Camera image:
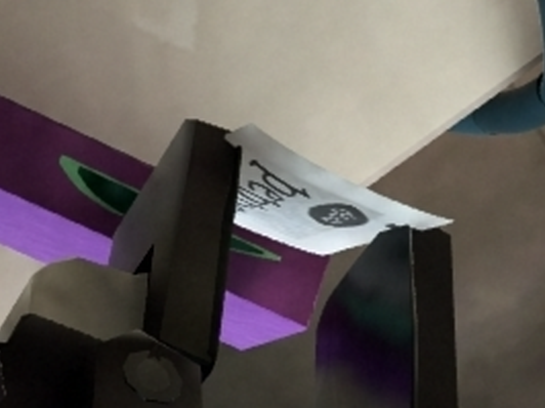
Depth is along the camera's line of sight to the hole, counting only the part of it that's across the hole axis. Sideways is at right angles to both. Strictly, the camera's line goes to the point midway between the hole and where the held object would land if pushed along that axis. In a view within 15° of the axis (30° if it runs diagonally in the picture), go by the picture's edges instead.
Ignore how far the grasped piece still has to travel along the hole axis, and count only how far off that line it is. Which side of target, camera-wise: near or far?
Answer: Far.

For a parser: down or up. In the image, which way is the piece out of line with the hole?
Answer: down

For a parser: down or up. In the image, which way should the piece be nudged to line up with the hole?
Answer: up

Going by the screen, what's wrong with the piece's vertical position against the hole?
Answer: It's low

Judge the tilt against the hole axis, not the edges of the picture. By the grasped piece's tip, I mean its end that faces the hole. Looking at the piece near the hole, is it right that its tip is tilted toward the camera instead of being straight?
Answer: No

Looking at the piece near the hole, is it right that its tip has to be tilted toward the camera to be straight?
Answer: Yes

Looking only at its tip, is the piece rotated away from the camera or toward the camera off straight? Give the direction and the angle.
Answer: Away from the camera, 4°

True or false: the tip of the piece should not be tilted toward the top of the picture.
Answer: True
